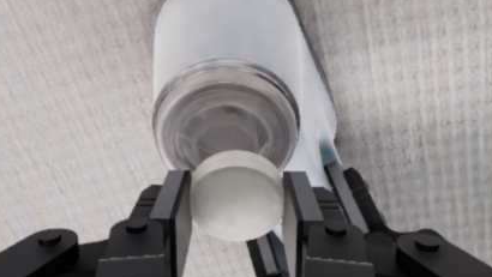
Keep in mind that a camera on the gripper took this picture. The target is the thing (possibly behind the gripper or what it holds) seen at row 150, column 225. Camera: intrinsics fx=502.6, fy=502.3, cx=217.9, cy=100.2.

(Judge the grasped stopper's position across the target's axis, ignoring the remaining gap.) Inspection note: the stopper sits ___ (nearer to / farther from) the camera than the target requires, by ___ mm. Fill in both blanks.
Farther from, 2.3 mm

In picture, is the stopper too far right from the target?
Yes

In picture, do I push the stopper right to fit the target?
No

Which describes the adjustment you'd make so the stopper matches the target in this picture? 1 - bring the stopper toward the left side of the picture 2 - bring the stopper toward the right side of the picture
1
